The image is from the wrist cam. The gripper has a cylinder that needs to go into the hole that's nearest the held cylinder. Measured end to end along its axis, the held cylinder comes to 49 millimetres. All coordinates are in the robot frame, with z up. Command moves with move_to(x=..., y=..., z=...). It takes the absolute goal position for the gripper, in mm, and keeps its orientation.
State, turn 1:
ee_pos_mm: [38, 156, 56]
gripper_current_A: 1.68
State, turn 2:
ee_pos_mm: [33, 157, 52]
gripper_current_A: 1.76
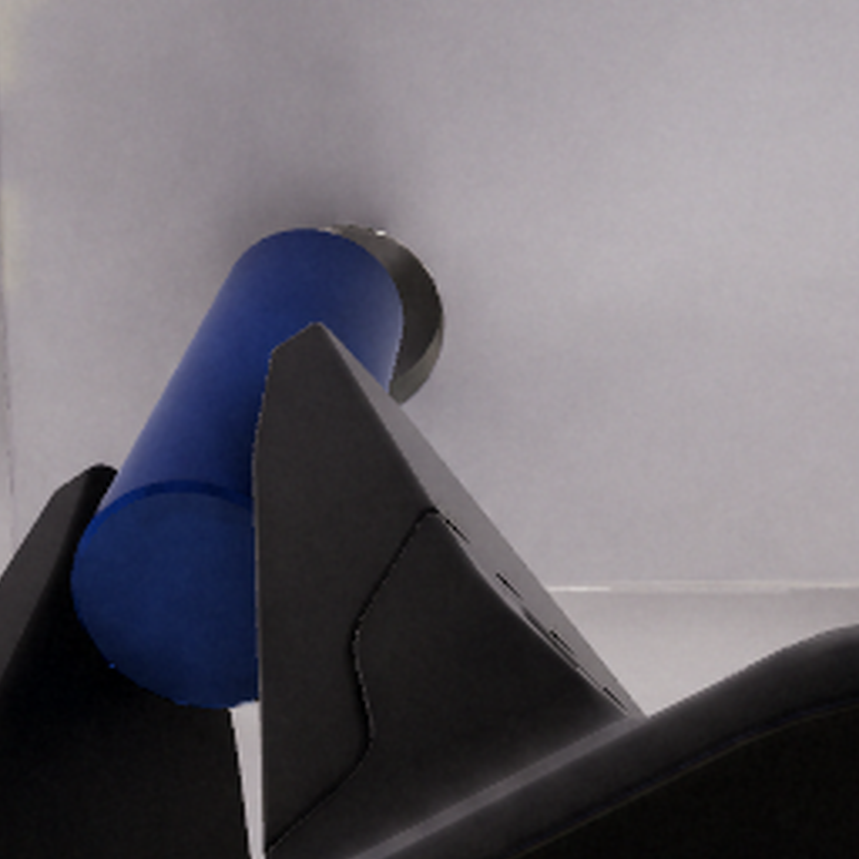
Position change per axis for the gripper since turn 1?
[-5, 1, -4]
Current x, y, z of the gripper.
[33, 157, 52]
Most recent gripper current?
1.76 A
